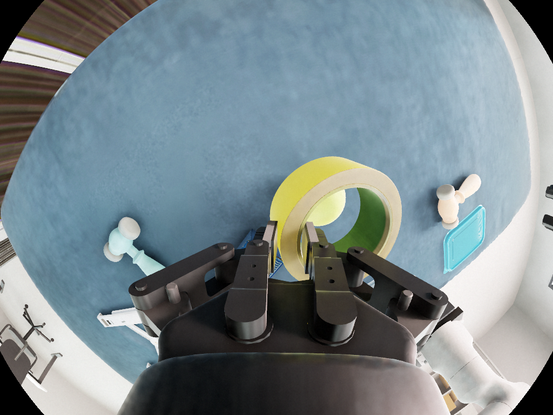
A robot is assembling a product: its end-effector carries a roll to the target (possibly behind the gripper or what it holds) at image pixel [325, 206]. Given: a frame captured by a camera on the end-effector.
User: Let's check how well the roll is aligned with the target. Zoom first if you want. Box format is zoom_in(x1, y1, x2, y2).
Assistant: zoom_in(240, 120, 410, 290)
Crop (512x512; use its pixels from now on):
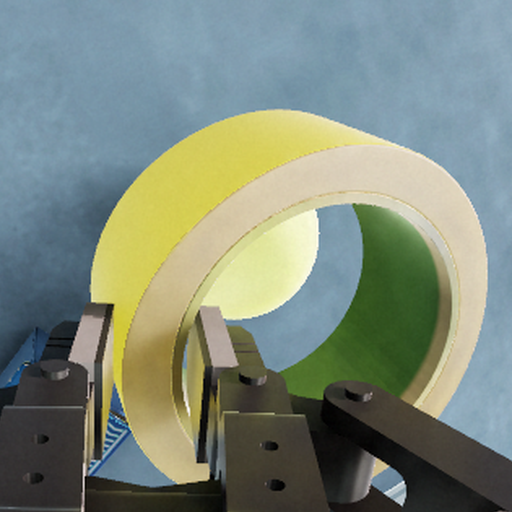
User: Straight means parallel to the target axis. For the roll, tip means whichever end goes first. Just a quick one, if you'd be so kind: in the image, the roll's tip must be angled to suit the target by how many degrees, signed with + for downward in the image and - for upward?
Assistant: +4°
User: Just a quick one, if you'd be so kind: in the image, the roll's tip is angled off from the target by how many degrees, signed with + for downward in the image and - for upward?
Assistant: -4°
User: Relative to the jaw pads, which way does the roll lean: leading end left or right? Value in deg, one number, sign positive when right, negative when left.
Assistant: -13
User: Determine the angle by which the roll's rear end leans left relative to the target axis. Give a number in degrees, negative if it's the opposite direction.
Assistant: -5
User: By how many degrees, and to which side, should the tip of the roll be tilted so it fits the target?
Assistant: 5° to the right
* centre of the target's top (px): [258, 259]
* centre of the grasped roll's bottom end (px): [257, 274]
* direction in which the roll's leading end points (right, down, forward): [-0.17, -0.36, 0.92]
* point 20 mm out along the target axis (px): [276, 278]
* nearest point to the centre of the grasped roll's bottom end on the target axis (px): [273, 275]
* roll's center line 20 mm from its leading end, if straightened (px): [278, 297]
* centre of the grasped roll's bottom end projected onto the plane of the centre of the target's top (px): [243, 258]
